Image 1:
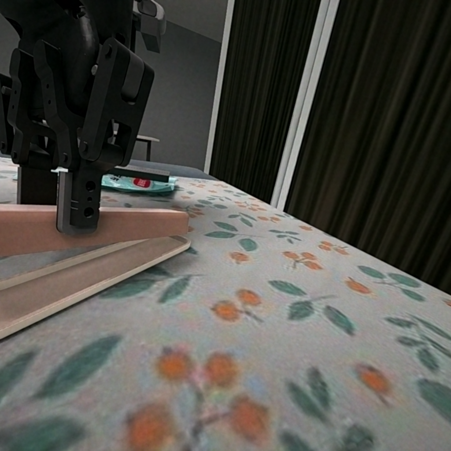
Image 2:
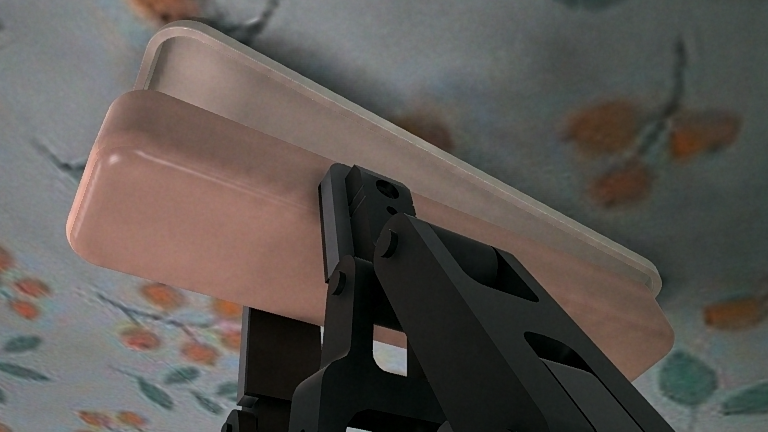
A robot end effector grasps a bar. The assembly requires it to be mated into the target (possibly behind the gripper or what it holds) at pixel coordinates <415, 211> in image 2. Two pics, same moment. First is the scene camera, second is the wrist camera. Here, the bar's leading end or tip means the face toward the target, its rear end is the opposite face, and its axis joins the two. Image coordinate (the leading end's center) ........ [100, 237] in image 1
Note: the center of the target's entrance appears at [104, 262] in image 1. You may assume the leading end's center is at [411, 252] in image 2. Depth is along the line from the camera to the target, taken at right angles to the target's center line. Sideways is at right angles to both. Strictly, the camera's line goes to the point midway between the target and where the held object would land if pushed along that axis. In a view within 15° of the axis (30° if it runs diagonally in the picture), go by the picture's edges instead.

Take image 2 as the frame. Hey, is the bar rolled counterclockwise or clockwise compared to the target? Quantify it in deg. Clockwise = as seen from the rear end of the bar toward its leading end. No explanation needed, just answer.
Clockwise, 1°
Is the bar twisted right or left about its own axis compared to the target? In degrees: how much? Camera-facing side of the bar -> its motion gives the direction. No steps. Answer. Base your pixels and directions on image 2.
Right, 1°
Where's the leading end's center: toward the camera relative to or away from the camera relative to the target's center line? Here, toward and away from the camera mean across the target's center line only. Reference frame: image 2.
Toward
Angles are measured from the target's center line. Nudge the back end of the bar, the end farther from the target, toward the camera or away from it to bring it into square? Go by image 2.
Away from it
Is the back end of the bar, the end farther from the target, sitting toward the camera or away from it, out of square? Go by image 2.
Toward the camera
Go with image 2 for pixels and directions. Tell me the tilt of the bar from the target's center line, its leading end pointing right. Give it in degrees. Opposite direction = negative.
-13
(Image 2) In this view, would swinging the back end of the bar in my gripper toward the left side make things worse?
No
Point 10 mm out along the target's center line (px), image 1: [104, 252]
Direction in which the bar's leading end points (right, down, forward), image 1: [-0.11, 0.99, 0.11]
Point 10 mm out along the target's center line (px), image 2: [413, 231]
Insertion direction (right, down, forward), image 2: [0.10, -0.69, 0.72]
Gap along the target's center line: 0.023 m
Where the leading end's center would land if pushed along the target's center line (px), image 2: [415, 205]
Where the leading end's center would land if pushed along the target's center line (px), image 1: [100, 262]
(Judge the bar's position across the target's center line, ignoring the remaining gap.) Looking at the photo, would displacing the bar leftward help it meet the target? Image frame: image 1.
No
